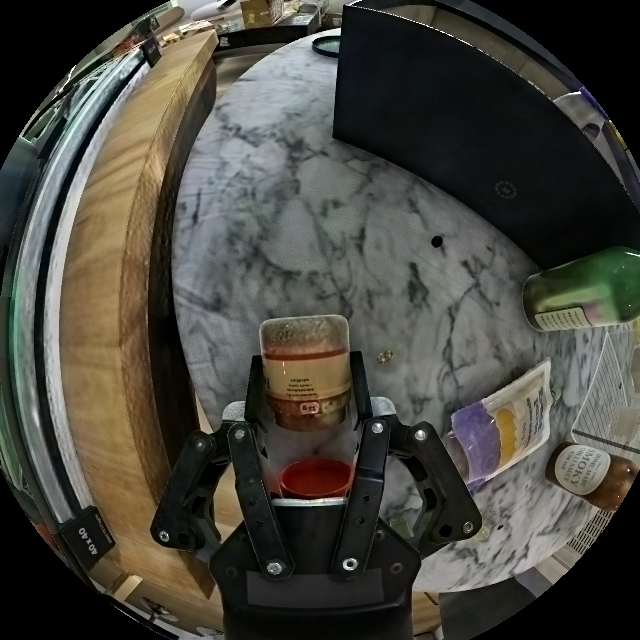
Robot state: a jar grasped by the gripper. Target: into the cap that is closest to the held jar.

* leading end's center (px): (310, 415)
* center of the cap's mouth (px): (316, 474)
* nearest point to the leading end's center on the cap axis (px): (311, 417)
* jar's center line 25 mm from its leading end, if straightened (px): (306, 370)
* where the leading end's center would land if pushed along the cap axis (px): (315, 471)
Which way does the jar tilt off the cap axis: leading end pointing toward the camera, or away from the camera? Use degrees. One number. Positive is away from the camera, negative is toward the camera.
6
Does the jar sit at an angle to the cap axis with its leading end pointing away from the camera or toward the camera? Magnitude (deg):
away, 6 deg
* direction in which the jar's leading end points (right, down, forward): [0.06, 1.00, 0.03]
